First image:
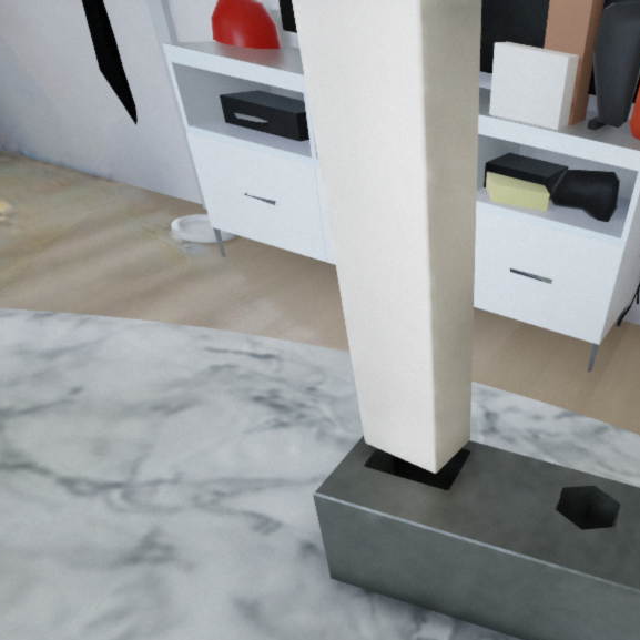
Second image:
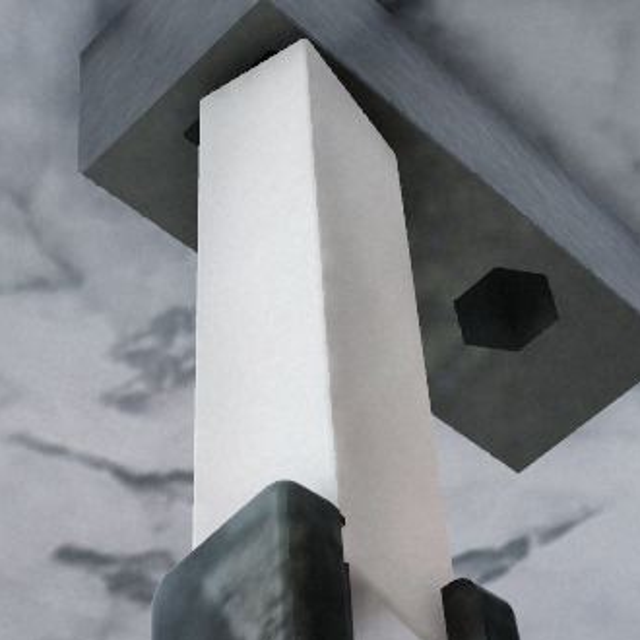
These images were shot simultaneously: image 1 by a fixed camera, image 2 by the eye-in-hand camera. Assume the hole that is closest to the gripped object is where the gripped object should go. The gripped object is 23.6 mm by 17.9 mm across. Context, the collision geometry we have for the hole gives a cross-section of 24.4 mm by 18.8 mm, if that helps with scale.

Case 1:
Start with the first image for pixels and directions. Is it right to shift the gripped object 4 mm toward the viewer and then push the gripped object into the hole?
Not yet. Tilt the gripped object's rear end 3° to the right, pivoting on its leading end. Roll it 12° anticlockwise, as seen from its rear end. Then make that move, and guide it straight in.
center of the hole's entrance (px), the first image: (419, 458)
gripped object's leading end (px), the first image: (418, 441)
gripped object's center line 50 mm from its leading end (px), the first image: (404, 240)
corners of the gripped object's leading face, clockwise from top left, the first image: (363, 443), (402, 411), (471, 439), (436, 475)
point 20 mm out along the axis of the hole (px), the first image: (418, 393)
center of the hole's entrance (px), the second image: (289, 141)
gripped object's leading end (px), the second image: (299, 127)
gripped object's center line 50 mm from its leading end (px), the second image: (315, 360)
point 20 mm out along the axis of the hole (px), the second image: (301, 222)
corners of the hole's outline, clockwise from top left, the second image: (180, 134), (271, 47), (394, 147), (305, 227)
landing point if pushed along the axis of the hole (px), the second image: (298, 117)
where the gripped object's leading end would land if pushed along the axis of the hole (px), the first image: (418, 449)
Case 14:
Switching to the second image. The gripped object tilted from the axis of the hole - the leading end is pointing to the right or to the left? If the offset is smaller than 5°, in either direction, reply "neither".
neither
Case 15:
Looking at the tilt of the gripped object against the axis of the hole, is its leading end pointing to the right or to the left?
right
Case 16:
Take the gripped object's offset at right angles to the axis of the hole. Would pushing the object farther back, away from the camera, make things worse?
No
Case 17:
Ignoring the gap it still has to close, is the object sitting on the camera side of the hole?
Yes
